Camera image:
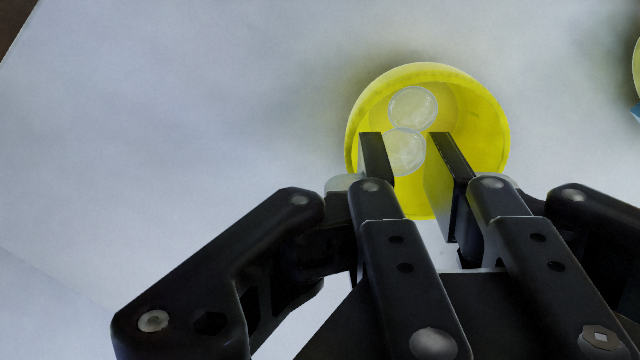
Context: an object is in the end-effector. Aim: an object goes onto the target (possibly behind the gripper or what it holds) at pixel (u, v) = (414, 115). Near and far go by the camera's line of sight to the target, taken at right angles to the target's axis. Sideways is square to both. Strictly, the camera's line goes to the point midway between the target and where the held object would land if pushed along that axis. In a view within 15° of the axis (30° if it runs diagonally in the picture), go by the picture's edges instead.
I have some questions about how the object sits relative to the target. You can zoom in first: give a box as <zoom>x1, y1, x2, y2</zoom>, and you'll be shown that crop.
<zoom>340, 80, 460, 200</zoom>
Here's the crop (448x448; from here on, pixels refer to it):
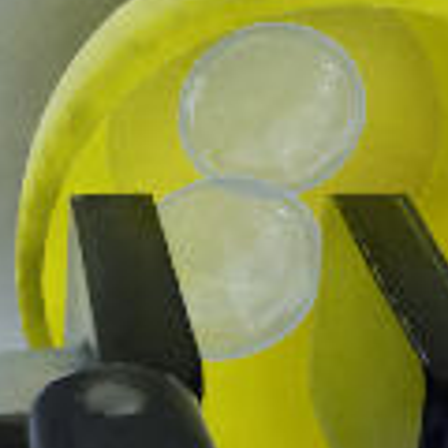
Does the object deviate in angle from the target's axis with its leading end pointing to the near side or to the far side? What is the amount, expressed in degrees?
10.4° to the near side
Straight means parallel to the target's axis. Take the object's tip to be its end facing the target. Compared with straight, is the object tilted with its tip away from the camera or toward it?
It's tilted with its tip toward the camera.
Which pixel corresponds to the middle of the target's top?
(278, 130)
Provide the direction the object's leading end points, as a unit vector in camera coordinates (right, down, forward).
[-0.02, -0.65, 0.76]
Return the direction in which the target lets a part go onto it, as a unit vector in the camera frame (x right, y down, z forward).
[0.02, -0.51, 0.86]
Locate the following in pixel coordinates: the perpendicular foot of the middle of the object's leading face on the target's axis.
(316, 232)
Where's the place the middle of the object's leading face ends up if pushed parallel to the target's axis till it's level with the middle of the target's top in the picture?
(191, 149)
